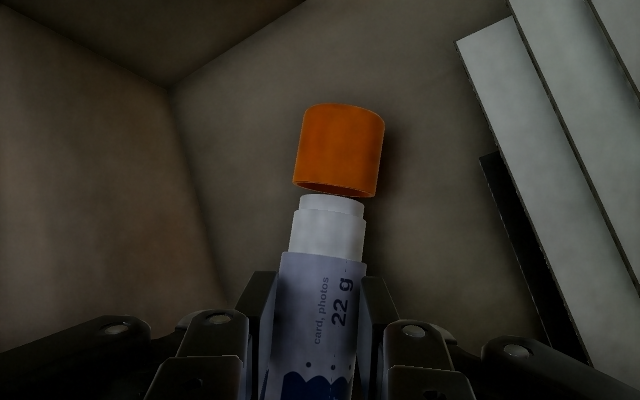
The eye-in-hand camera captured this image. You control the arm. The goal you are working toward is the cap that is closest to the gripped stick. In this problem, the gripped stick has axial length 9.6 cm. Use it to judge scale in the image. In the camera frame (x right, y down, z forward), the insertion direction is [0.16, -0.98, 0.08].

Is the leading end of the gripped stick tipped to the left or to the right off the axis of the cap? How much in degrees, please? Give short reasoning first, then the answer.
Leading end at (332, 202)
50 mm back along its center line: (309, 365)
If it were straight, that would be at (307, 360)
The difference has a component of 2.9 px to the right
At about 3.29 px/mm, that's 2.9 / 3.29 = 0.9 mm
Its tail end leans asin(0.9 / 50) = 1° that way, so its leading end points to the left
Answer: left, 1°
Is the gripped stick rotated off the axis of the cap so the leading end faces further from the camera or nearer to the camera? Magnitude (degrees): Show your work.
If it were straight, the gripped stick would be seen about 85° from end-on
It's seen about 78° from end-on
Its tail end leans 85 - 78 = 7° nearer to the camera, so its leading end points further from the camera
Answer: further, 7°
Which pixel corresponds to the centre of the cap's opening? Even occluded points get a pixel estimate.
(333, 189)
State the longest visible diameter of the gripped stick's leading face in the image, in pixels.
64 px
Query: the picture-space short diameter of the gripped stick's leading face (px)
14 px
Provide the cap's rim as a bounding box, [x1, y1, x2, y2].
[296, 182, 370, 196]
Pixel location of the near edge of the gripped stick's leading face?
(333, 195)
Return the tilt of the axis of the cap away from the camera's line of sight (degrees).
84°
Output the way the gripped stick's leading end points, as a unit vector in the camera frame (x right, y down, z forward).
[0.14, -0.97, 0.21]
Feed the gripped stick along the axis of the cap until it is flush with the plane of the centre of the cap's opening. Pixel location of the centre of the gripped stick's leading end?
(334, 190)
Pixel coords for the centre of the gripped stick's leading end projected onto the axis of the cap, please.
(331, 202)
